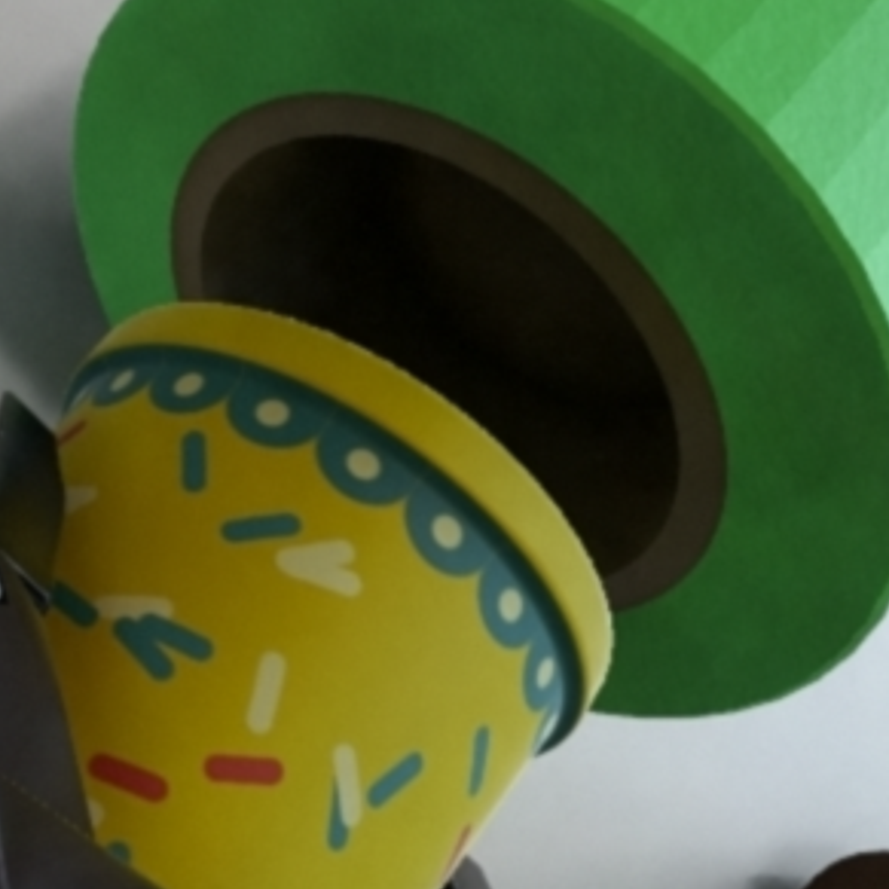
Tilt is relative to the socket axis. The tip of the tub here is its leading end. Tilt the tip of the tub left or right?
Right

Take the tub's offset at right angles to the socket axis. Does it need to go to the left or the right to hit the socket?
left

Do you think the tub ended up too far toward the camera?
Yes

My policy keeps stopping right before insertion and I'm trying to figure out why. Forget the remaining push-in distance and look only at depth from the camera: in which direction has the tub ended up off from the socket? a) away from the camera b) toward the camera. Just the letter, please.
b
